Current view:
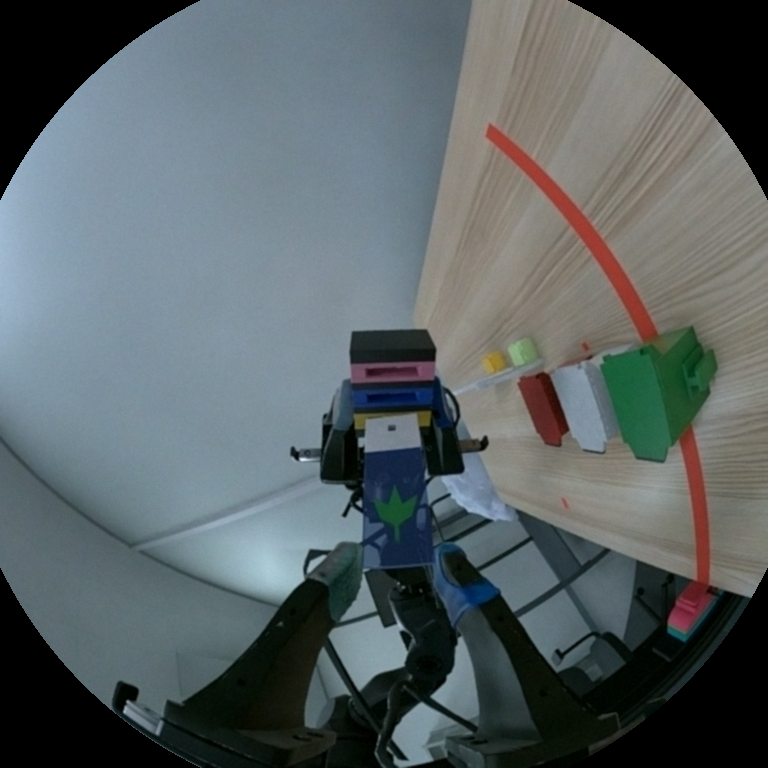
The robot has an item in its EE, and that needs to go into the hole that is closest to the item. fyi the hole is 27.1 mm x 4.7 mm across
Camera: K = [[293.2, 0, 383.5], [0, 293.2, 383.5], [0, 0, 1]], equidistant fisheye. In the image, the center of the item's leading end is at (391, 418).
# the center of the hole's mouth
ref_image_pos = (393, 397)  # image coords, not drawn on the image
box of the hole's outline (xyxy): [368, 392, 418, 402]
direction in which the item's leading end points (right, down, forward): [-0.02, -0.61, 0.79]
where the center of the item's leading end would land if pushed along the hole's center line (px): (389, 401)
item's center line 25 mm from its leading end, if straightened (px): (395, 453)
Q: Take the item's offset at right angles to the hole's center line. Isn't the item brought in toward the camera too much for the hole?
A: No
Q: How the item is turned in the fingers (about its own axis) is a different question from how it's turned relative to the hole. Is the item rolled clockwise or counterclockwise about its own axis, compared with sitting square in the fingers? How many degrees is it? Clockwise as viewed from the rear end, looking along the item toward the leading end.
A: 6° counterclockwise
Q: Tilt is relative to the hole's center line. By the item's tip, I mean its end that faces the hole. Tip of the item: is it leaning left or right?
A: Right.
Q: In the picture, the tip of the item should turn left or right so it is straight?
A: left
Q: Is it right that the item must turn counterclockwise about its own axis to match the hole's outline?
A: no
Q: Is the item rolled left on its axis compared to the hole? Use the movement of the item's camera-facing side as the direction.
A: yes
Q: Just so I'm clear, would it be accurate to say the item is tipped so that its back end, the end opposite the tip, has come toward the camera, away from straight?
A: No
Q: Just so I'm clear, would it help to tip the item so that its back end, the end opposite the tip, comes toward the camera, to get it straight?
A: Yes
